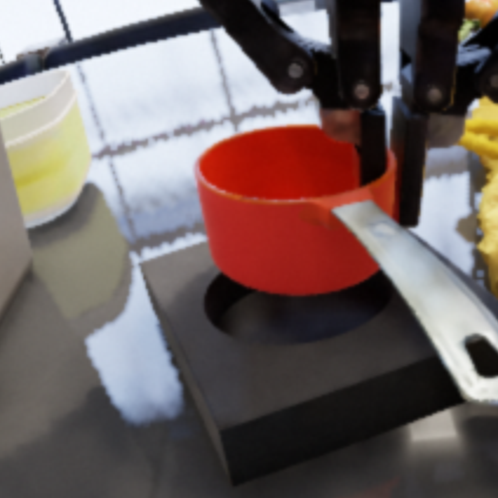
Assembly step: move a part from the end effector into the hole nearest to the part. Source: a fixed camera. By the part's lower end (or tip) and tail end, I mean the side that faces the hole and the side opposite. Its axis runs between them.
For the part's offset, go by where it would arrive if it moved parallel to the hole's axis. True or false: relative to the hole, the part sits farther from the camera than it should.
True
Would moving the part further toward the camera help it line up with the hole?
Yes
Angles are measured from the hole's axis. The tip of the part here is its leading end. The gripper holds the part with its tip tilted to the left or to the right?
The tip is tilted to the left.
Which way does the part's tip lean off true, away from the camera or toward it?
Away
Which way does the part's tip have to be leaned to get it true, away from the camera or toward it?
Toward
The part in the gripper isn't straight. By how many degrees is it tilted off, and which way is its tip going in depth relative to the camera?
2°, tip away from the camera
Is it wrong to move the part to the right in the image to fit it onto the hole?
Yes
